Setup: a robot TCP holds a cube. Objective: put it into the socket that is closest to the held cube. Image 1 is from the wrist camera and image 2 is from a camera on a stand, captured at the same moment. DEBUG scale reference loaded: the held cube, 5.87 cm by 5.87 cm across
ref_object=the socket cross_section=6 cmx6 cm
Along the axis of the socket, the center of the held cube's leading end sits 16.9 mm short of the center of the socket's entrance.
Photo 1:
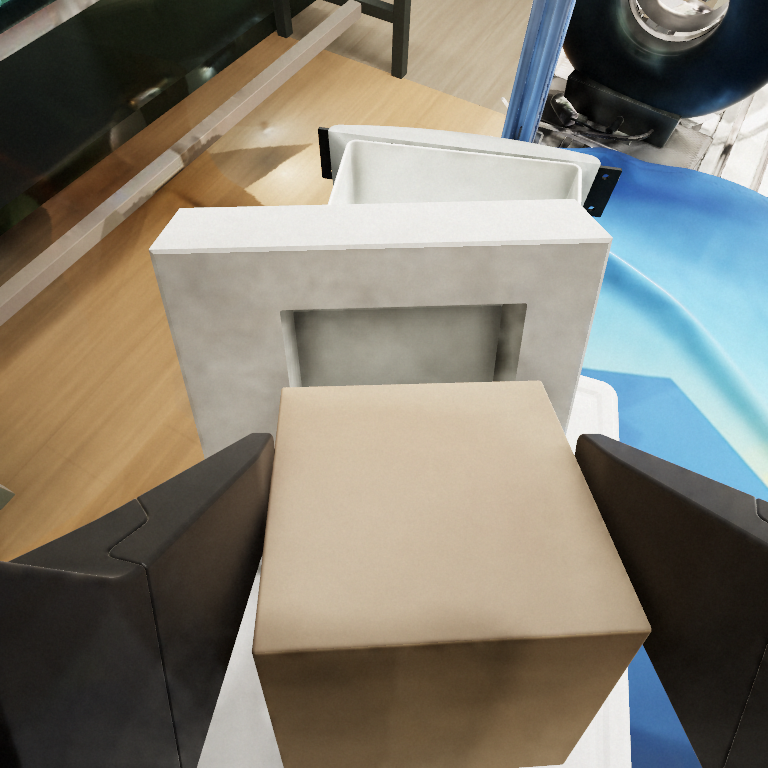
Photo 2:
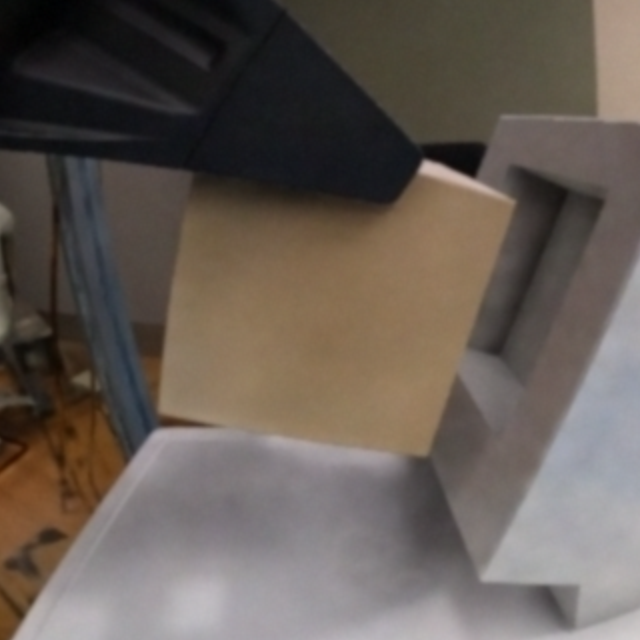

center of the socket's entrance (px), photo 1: (403, 404)
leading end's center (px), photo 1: (407, 470)
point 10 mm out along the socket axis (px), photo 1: (405, 428)
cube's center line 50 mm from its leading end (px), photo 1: (433, 670)
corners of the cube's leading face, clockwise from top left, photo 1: (281, 386), (541, 379), (501, 534), (300, 543)
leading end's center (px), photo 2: (434, 292)
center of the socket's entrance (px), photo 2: (506, 281)
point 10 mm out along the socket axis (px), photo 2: (471, 269)
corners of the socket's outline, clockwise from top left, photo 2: (510, 163), (610, 188), (499, 442), (439, 341)
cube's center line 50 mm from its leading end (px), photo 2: (235, 246)
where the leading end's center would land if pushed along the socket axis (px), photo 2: (494, 310)
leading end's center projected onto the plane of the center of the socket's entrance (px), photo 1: (402, 428)
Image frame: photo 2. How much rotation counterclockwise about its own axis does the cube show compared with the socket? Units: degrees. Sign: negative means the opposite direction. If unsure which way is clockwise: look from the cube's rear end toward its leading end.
-2
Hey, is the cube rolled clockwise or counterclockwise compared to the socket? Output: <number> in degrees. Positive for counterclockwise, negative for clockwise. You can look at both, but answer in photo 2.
-2
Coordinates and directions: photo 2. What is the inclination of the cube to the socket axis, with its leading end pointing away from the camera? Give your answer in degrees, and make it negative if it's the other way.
1
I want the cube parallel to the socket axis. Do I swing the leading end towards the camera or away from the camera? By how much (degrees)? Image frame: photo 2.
towards, 1°
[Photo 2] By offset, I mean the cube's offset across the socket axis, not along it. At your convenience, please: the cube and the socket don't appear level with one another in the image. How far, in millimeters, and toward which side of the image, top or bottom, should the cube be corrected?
Toward the top, 8.2 mm
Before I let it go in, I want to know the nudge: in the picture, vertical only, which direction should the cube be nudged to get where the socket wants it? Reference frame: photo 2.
Up
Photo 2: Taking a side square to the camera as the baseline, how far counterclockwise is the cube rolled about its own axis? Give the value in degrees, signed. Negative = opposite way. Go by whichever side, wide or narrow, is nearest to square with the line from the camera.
-16
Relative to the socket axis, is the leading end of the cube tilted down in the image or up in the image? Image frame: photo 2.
up
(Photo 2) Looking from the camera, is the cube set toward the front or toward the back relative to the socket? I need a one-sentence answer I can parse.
It is set toward the back.
